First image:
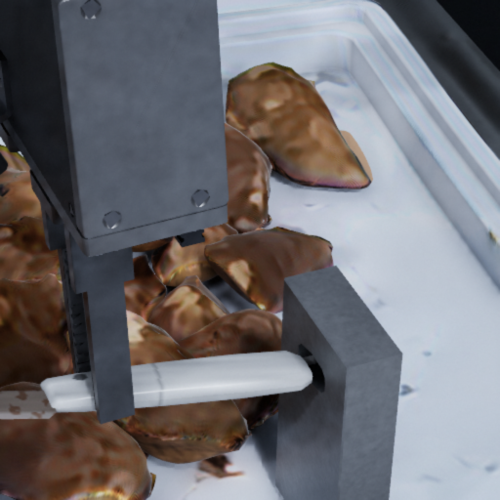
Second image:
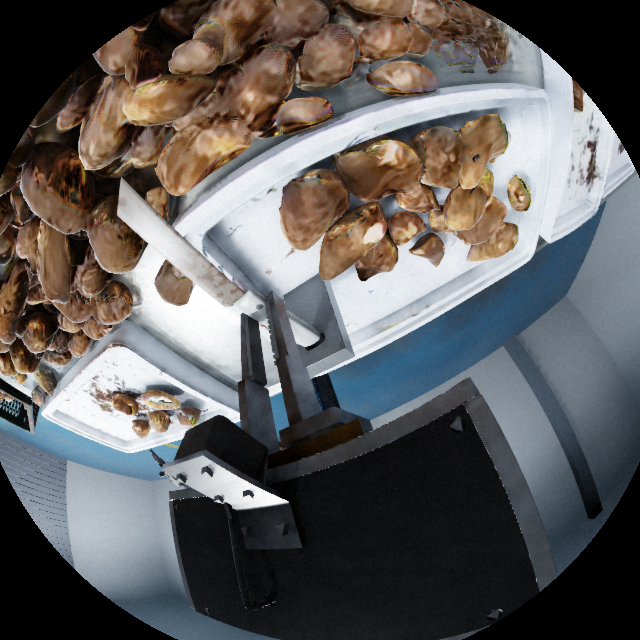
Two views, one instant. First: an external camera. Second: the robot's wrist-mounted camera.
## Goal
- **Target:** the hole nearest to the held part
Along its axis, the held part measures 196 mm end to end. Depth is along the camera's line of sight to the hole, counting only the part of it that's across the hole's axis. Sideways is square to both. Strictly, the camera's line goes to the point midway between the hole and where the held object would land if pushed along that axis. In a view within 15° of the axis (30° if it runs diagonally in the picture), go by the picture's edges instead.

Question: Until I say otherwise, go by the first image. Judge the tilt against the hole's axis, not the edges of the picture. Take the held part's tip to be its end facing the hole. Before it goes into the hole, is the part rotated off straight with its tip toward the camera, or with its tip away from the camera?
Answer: It's rotated with its tip away from the camera.

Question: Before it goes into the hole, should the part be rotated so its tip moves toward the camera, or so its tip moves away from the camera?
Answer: It should be rotated so its tip moves toward the camera.

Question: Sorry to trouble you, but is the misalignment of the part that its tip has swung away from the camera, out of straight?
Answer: Yes

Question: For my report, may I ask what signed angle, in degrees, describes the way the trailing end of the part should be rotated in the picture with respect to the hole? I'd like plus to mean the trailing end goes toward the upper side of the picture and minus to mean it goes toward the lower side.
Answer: -8°

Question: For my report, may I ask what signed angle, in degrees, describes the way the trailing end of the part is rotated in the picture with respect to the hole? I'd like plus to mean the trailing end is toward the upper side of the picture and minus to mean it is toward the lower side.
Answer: +8°

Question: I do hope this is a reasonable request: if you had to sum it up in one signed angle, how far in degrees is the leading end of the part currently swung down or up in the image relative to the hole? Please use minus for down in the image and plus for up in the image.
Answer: -8°
